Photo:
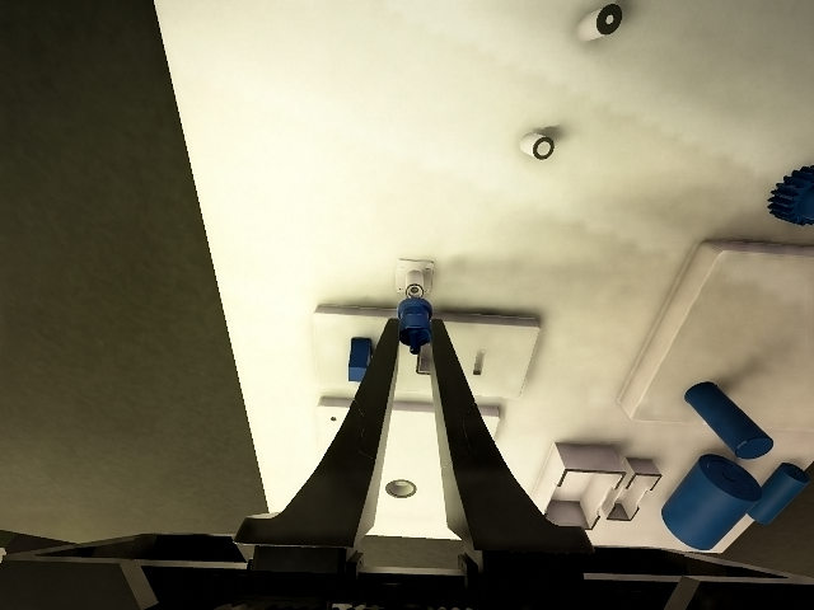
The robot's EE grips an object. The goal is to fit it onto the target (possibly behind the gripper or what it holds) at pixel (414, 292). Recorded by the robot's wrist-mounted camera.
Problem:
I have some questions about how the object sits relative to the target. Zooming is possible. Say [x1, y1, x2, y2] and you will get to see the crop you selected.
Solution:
[340, 240, 470, 370]
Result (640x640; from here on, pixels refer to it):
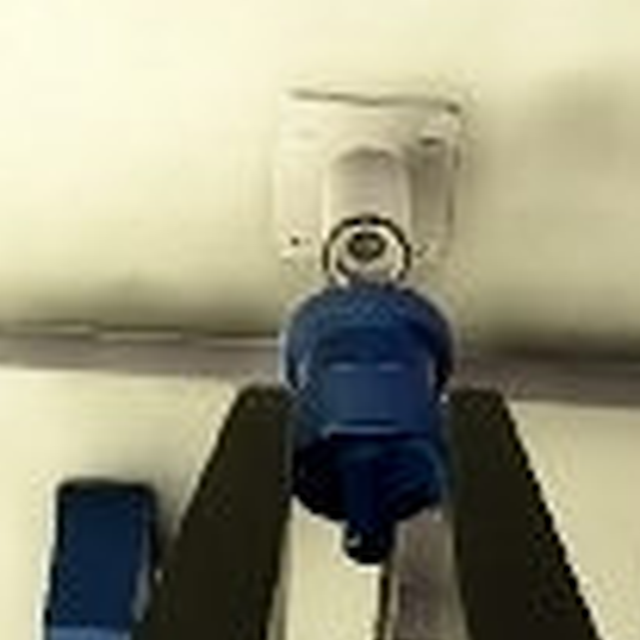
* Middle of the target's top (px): [366, 257]
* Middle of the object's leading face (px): [367, 339]
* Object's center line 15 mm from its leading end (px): [367, 481]
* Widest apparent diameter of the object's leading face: 172 px
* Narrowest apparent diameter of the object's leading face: 118 px
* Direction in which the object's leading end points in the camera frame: [0.01, -0.72, 0.69]
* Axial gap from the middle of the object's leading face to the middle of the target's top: 18.4 mm
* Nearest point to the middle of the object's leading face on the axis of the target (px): [366, 361]
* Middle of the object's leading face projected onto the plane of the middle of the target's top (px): [366, 236]
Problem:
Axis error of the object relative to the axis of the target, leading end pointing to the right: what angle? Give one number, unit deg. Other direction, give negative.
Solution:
0
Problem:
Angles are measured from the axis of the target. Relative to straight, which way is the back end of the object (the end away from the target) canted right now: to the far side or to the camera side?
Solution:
Far side
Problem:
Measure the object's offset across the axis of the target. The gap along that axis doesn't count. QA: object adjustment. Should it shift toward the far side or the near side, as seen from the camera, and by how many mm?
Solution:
Far side, 2.2 mm
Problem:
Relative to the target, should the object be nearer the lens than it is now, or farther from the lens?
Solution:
Farther
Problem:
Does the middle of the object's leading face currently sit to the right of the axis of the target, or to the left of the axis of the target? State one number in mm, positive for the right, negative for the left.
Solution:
0.0
